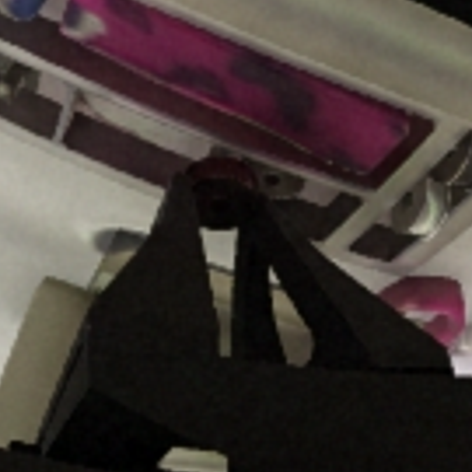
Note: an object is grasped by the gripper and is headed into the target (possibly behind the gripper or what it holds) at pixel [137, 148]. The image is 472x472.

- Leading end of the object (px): (219, 183)
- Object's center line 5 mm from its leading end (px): (219, 196)
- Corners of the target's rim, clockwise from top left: (76, 87), (225, 149), (192, 199), (58, 144)
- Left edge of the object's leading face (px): (182, 176)
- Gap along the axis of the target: 9.7 mm
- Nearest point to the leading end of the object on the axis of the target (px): (128, 173)
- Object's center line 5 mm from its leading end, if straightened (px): (216, 197)
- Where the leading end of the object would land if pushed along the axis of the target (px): (225, 156)

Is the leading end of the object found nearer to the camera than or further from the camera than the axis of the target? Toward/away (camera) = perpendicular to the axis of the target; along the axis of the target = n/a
Nearer

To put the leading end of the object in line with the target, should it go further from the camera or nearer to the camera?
Further

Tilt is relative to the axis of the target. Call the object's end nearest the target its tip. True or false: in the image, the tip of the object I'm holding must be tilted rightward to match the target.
True

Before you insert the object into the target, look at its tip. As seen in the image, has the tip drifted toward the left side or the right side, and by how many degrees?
The left side, 8 degrees

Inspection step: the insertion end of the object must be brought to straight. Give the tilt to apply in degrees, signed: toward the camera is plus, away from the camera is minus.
10°

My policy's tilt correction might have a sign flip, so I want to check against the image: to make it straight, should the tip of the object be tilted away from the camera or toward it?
The tip should be tilted toward the camera.

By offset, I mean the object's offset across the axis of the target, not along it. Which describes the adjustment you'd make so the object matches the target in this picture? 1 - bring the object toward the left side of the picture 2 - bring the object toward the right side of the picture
1

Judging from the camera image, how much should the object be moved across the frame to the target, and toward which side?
24.6 mm toward the left
